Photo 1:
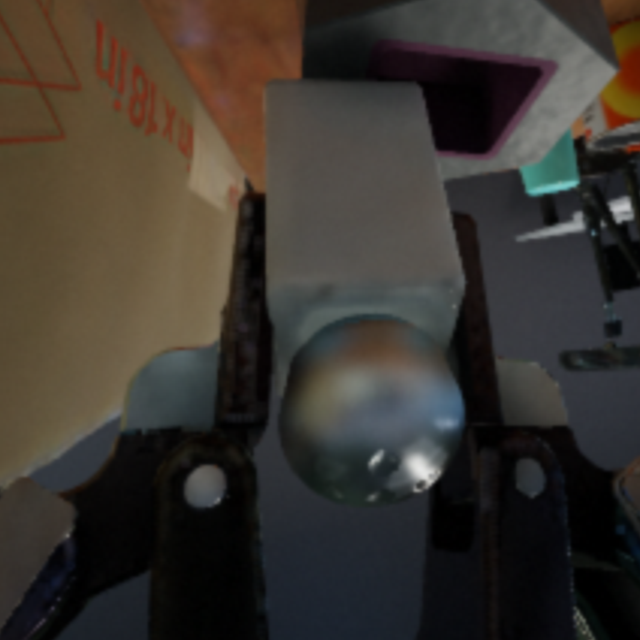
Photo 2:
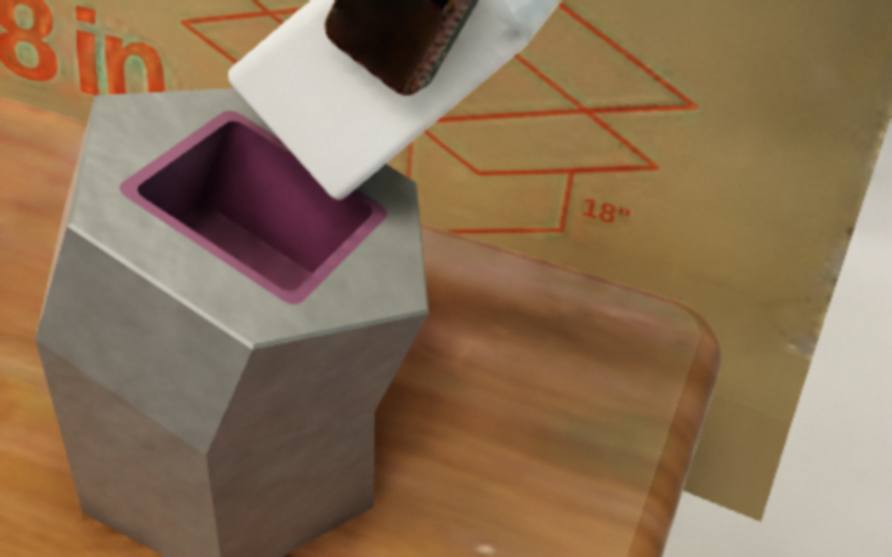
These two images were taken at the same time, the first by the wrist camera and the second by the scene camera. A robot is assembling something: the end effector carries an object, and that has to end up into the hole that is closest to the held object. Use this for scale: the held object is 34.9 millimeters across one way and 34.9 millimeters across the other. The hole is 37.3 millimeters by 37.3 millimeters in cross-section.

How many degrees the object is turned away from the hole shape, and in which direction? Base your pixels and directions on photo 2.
4° counterclockwise

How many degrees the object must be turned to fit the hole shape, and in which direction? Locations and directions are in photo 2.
4° clockwise

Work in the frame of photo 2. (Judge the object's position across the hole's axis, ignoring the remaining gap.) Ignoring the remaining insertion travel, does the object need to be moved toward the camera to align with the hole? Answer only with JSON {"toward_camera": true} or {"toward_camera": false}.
{"toward_camera": true}

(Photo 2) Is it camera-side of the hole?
No.

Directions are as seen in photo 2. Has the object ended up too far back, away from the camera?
Yes

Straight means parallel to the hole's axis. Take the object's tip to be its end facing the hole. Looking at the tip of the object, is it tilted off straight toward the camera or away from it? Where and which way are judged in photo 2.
Away

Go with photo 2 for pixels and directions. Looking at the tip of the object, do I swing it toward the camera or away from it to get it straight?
Toward

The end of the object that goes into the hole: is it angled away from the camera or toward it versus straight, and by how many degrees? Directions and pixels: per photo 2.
Away from the camera, 10°

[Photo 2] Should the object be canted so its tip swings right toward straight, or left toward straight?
Right

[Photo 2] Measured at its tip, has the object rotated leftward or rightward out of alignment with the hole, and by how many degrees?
Leftward, 22°

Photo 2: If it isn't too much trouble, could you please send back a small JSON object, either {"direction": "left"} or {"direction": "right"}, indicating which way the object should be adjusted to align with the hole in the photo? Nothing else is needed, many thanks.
{"direction": "left"}

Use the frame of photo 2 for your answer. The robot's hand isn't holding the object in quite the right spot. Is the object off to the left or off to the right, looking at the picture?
It's off to the right.

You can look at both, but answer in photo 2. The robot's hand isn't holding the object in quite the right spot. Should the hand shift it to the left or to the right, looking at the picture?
It should shift it to the left.
